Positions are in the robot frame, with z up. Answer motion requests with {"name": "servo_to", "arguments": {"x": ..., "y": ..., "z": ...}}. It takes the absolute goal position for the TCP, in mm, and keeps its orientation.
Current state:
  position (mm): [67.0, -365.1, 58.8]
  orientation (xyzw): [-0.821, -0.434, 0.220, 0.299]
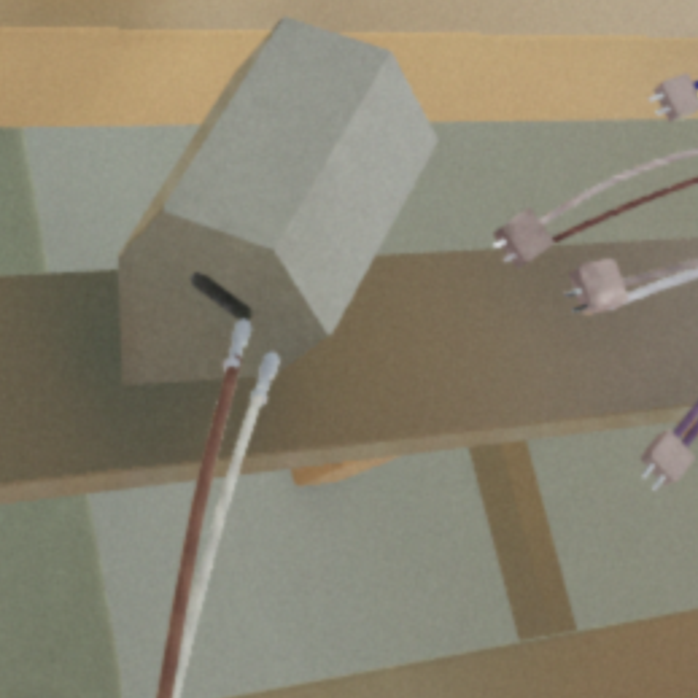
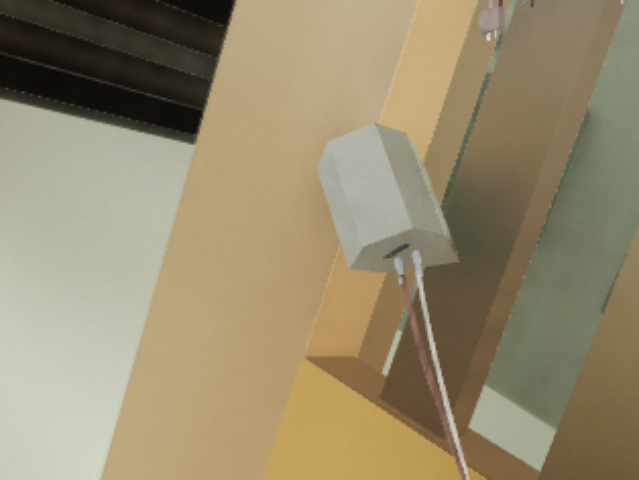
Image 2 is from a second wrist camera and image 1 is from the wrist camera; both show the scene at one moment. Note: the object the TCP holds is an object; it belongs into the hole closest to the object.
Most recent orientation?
[-0.821, -0.434, 0.220, 0.299]
